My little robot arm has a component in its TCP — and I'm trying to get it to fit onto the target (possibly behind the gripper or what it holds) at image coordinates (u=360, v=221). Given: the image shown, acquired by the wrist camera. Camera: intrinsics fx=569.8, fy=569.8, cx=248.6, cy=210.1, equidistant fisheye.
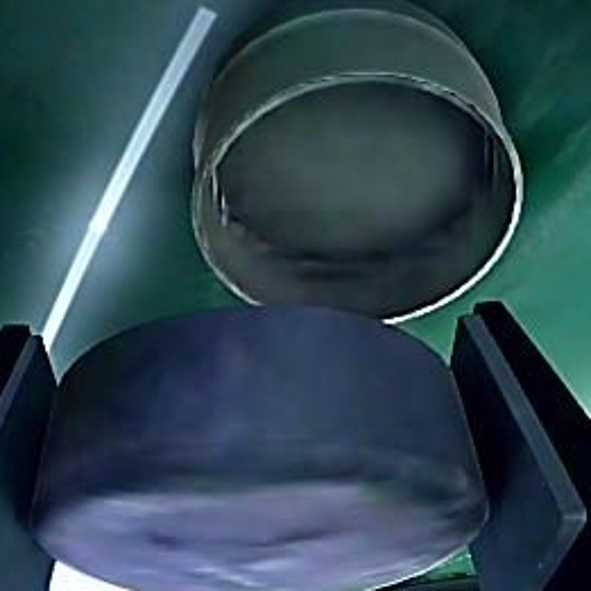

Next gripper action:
Tilt the component's back end 4° to the left, pivoting on its leading end. Move the component 17.7 mm to the right and 14.9 mm toward the viewer. Then slide it straight on.
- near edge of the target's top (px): x=363, y=64
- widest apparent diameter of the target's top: 333 px
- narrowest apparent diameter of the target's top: 258 px
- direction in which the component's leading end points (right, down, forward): [-0.02, -0.62, 0.78]
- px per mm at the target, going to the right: 5.8
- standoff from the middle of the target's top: 32.6 mm
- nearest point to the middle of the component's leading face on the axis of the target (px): x=381, y=382
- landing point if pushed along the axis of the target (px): x=264, y=285
